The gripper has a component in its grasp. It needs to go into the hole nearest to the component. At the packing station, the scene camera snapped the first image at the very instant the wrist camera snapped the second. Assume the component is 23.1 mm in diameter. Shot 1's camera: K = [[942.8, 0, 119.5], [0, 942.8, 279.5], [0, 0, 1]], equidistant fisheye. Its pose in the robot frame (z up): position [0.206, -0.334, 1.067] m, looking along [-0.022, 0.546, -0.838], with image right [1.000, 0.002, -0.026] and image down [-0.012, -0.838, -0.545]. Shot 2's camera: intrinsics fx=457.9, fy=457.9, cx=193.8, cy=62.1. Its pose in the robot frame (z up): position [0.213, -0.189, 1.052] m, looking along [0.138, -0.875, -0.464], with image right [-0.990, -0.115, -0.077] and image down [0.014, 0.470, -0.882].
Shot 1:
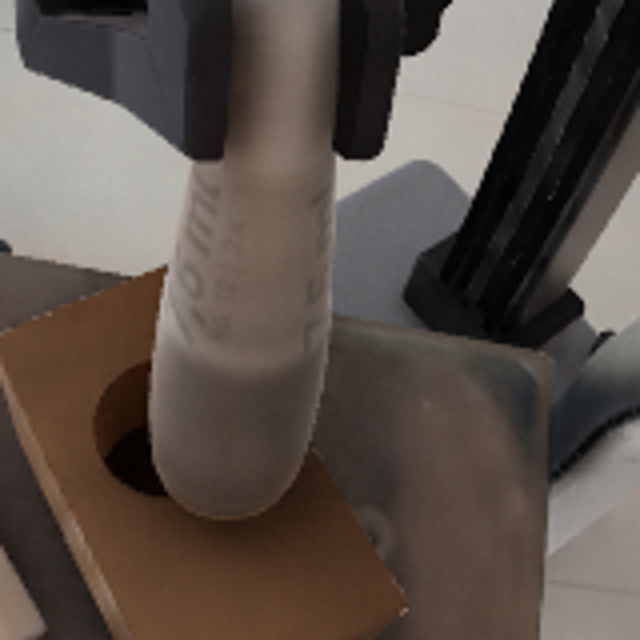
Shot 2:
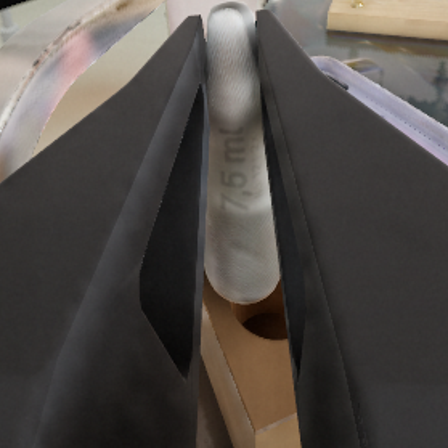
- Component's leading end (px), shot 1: (224, 462)
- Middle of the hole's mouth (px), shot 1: (169, 425)
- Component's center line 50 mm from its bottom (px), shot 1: (256, 243)
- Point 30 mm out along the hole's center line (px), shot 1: (174, 330)
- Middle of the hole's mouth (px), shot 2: (272, 297)
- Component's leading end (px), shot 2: (243, 271)
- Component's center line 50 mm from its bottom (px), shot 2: (236, 151)
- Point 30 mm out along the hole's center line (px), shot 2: (272, 220)
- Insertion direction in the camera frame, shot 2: [0.08, 0.88, 0.46]
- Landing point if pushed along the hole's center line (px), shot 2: (243, 274)
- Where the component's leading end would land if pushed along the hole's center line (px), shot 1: (224, 465)
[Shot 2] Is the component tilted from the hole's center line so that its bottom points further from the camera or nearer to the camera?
Further
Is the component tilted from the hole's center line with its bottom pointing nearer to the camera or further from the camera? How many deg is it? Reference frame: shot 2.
Further, 7 degrees
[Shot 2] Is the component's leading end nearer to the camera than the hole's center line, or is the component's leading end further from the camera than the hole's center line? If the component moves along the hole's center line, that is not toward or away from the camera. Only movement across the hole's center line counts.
Further
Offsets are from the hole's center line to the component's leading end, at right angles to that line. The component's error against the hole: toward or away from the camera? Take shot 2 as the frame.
Away
